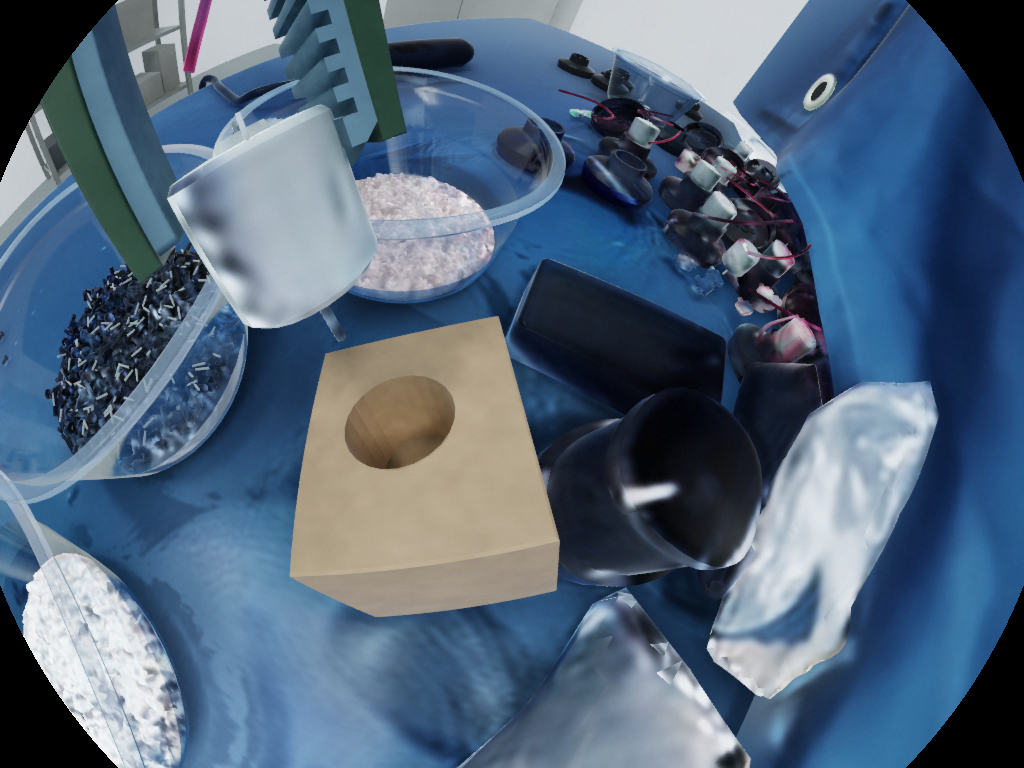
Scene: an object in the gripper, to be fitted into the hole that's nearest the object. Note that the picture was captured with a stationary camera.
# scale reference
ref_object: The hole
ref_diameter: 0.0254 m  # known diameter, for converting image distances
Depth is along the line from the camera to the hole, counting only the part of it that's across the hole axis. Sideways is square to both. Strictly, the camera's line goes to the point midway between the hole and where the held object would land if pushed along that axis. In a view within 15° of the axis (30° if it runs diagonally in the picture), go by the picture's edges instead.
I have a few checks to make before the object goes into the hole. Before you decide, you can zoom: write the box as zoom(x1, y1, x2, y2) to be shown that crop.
zoom(20, 0, 640, 620)
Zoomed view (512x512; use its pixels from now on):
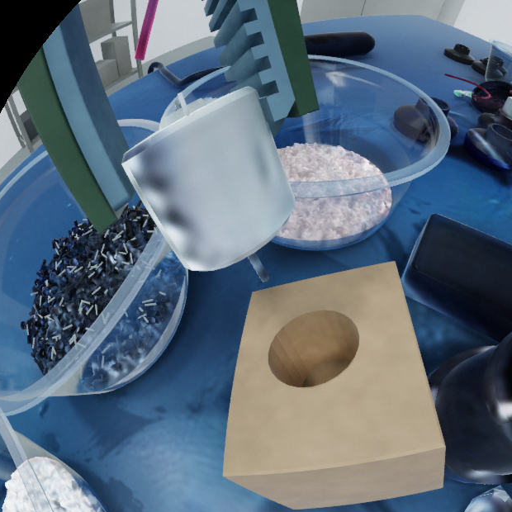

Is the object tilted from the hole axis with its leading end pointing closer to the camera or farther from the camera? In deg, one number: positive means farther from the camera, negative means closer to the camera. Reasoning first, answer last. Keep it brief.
If it were straight, the object would be seen about 58° from end-on
It's seen about 56° from end-on
Its rear end leans 58 - 56 = 2° closer to the camera, so its leading end points farther from the camera
=> 2

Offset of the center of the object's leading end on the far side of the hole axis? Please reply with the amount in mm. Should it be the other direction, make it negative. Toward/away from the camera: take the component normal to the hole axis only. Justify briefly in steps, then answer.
Leading end at (265, 279), hole at (312, 345)
Gap along the axis ≈ 24.3 mm
Pushed straight in, it lands at (302, 350)
Its miss has a component of 0.3 px closer to the camera
Scale that way ≈ 2.81 px/mm
Offset = 0.3 / 2.81 = 0.1 mm
=> -0.1

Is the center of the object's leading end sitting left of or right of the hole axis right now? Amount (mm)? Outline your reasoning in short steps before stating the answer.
Leading end at (265, 279), hole at (312, 345)
Gap along the axis ≈ 24.3 mm
Pushed straight in, it lands at (302, 350)
Its miss has a component of 11.0 px left
Scale that way ≈ 3.81 px/mm
Offset = 11.0 / 3.81 = 2.9 mm
=> Left, 2.9 mm

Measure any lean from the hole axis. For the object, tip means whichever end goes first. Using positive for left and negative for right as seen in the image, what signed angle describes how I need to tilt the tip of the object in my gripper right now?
4°

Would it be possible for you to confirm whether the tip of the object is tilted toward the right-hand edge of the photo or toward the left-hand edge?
It is tilted toward the right-hand edge.
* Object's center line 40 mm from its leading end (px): (175, 94)
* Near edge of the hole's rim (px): (331, 379)
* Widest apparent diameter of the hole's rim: 96 px
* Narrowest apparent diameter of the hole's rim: 71 px
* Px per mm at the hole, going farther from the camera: 2.8
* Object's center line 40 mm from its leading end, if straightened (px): (192, 87)
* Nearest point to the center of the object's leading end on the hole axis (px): (277, 272)
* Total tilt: 4°
